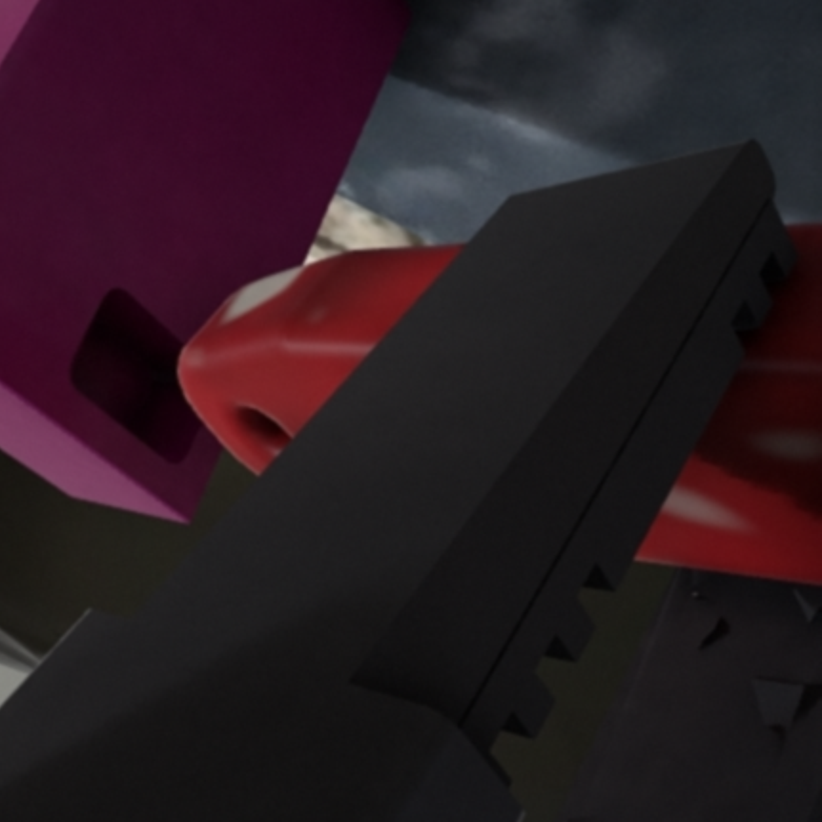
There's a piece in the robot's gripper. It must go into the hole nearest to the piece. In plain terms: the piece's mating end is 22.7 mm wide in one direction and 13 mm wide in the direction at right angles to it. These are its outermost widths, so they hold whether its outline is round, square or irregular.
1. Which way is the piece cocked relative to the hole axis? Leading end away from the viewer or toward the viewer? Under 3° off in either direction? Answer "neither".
away

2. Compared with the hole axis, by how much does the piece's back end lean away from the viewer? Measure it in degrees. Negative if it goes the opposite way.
-16

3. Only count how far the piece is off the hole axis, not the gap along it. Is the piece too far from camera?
No

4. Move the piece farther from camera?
Yes

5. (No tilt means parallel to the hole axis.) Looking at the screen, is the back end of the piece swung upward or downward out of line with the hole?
upward

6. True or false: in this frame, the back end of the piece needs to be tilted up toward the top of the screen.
False

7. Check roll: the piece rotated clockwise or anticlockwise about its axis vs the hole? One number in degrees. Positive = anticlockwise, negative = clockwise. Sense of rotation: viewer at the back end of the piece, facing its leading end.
-14

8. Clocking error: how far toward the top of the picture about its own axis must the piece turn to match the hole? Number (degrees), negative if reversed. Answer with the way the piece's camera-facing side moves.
-14

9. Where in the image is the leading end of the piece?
(237, 388)

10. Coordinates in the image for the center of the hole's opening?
(148, 379)

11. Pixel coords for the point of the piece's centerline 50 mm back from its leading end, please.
(624, 402)

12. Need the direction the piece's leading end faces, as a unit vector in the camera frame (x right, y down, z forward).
[-0.53, -0.02, 0.85]

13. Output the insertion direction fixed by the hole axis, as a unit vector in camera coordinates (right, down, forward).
[-0.74, -0.08, 0.67]

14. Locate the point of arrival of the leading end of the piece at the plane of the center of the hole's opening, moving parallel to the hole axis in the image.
(137, 377)
